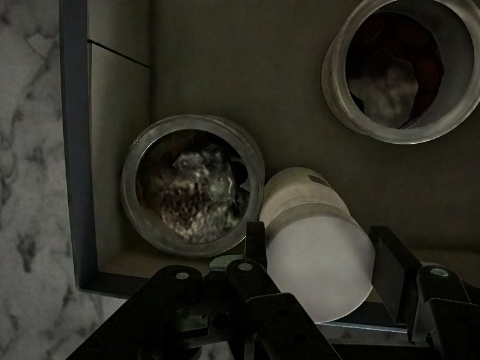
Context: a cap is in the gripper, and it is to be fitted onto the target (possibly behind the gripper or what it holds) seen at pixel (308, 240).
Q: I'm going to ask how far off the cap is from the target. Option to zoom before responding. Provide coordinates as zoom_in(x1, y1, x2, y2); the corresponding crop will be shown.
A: zoom_in(220, 110, 420, 310)
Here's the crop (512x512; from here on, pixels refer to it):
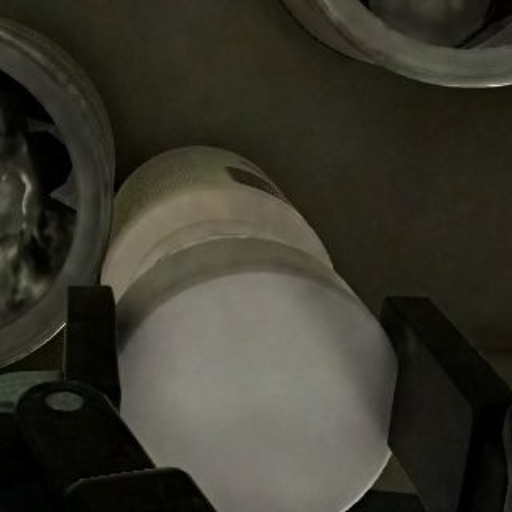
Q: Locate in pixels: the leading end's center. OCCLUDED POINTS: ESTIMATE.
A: (234, 370)
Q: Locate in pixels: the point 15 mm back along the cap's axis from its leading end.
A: (250, 410)
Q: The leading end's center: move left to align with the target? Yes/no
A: No
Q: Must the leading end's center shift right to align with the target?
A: Yes
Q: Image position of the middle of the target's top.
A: (227, 334)
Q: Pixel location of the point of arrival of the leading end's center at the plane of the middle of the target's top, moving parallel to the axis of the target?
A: (218, 319)
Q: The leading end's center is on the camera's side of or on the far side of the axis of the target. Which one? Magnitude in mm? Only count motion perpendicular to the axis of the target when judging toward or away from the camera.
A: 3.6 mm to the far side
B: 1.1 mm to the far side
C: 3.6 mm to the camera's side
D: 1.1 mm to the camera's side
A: C
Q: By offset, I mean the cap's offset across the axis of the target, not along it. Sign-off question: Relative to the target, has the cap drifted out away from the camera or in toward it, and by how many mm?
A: In toward the camera, 3.6 mm
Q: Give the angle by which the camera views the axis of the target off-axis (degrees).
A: 18.6°
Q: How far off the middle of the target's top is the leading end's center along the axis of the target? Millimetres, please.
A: 29.4 mm
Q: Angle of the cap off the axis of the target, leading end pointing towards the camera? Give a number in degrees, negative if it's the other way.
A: +4.6
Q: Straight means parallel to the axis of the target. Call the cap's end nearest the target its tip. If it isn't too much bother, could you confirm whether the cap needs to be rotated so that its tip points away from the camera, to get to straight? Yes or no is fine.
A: Yes
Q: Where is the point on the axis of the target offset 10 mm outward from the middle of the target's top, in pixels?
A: (233, 351)
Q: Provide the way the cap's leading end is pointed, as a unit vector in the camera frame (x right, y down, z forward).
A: [0.01, -0.22, 0.97]
